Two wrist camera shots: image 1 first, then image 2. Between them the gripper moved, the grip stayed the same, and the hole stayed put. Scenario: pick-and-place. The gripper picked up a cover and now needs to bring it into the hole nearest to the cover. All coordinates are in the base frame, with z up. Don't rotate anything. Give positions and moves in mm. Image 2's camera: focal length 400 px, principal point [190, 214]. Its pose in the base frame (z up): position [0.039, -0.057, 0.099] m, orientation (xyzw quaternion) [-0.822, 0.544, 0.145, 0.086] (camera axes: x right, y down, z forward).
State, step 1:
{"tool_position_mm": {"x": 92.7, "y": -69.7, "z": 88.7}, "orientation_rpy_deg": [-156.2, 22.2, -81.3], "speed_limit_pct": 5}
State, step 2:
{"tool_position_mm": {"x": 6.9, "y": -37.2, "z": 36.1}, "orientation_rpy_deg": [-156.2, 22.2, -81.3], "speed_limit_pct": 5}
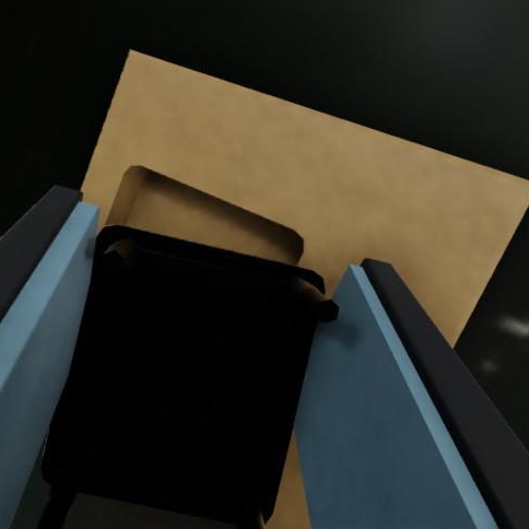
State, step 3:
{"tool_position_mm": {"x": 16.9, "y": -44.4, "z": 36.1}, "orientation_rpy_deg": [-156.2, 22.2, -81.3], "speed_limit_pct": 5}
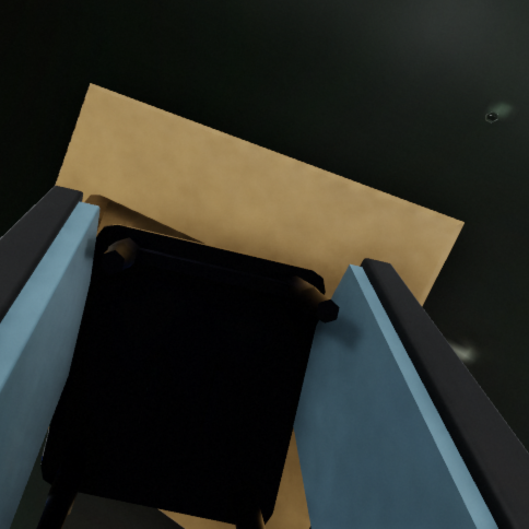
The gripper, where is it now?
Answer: {"x": 16.9, "y": -44.4, "z": 36.1}
